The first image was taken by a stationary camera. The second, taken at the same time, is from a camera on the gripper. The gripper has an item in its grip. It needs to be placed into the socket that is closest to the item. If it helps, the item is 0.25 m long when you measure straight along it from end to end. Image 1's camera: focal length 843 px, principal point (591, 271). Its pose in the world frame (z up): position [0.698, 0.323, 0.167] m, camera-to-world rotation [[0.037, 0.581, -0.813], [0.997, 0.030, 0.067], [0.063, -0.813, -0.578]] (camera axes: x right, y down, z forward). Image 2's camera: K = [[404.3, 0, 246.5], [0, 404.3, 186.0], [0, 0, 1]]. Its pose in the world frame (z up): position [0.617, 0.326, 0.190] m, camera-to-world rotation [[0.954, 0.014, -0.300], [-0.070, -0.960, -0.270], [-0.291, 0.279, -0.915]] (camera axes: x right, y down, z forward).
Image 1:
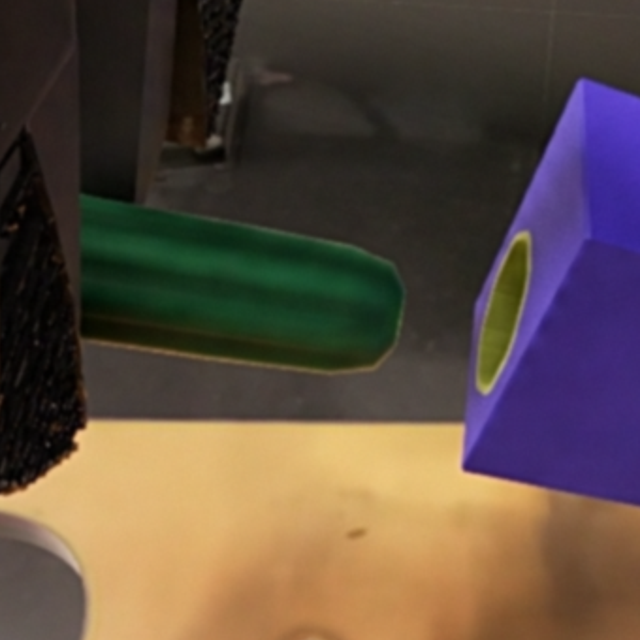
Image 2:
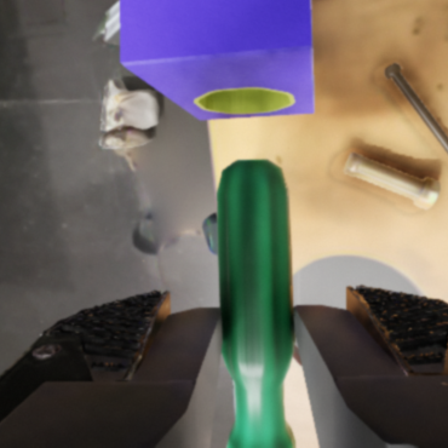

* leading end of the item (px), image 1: (400, 318)
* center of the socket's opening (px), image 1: (502, 311)
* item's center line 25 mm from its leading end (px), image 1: (253, 294)
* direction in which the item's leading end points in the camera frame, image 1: [0.97, 0.17, 0.19]
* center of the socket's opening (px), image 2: (244, 102)
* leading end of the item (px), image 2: (252, 159)
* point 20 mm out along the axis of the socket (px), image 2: (246, 169)
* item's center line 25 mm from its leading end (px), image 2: (254, 237)
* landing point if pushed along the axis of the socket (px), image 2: (250, 108)
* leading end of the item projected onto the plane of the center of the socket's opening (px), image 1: (488, 340)

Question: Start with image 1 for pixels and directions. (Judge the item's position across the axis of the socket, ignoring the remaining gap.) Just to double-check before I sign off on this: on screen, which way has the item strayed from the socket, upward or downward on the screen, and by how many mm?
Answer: Downward, 6 mm

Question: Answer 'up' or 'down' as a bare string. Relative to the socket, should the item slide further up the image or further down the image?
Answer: up

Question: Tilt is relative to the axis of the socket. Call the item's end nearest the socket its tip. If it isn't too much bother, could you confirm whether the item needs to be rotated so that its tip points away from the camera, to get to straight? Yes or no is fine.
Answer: Yes

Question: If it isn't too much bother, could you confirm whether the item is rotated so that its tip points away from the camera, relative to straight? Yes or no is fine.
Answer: No

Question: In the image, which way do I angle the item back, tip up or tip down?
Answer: Tip down

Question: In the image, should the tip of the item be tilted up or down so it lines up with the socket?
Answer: down

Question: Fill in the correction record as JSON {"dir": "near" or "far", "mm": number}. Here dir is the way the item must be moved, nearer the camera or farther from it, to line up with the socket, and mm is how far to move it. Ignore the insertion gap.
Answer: {"dir": "near", "mm": 5}

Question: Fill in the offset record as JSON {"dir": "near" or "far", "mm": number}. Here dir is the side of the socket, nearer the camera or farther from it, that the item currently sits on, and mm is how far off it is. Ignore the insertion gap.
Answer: {"dir": "far", "mm": 5}
